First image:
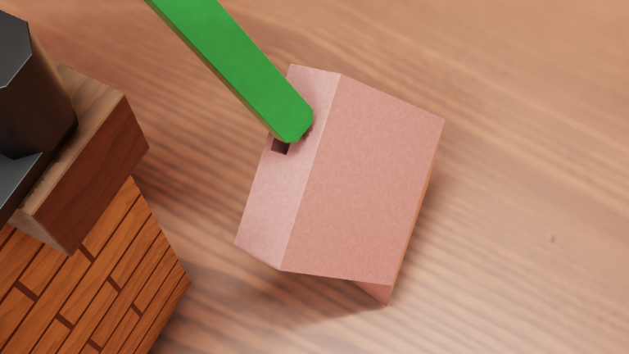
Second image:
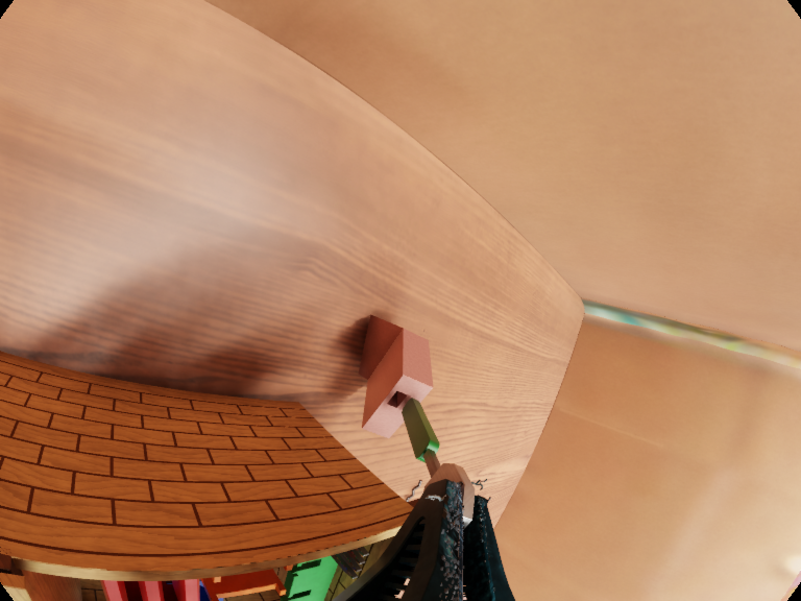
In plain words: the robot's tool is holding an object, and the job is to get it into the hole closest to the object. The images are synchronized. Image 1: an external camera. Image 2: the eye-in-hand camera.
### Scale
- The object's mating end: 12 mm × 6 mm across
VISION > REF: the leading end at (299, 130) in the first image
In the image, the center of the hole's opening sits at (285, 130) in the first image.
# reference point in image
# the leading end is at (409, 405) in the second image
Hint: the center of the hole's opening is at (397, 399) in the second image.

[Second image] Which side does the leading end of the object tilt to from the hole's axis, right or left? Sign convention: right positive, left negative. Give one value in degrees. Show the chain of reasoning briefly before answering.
Leading end at (409, 405)
50 mm back along its center line: (424, 442)
If it were straight, that would be at (410, 472)
The difference has a component of 12.3 px right
At about 1.99 px/mm, that's 12.3 / 1.99 = 6.2 mm
Its rear end leans asin(6.2 / 50) = 7° that way, so its leading end points left
So: -7
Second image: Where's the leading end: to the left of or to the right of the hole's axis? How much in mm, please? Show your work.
Leading end at (409, 405), hole at (397, 399)
Gap along the axis ≈ 2.5 mm
Pushed straight in, it lands at (409, 403)
Its miss has a component of 12.9 px right
Scale that way ≈ 1.6 px/mm
Offset = 12.9 / 1.6 = 8.1 mm
So: right, 8.1 mm
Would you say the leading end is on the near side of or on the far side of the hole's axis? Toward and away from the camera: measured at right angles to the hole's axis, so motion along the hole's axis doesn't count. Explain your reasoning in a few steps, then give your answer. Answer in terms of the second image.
The second image: leading end at (409, 405), hole at (397, 399)
The first image: leading end at (299, 130), hole at (285, 130)
Let g be the gap along the axis, d the offset away from the second image's camera, and s the offset to the right in the second image
s ≈ 8.1 mm
In the second image it looks 3.7 mm out along the axis: 0.7 g + 0.72 d - 0.02 s = 3.7
In the first image it looks -3.8 mm out along the axis: 0.75 g - 0.33 d - 0.57 s = -3.8
Solving: g = 2.4 mm, d = 3.0 mm
So: far side
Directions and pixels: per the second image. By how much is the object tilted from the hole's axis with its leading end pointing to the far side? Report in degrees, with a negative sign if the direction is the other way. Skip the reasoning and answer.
24
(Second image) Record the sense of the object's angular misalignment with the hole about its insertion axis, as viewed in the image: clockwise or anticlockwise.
clockwise
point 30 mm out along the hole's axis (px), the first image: (203, 103)
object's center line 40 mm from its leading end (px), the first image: (207, 29)
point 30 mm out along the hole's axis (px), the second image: (396, 436)
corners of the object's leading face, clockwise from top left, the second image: (410, 397), (418, 401), (409, 414), (401, 409)
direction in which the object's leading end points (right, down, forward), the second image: [-0.11, -0.06, 0.99]
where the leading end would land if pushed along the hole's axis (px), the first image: (305, 132)
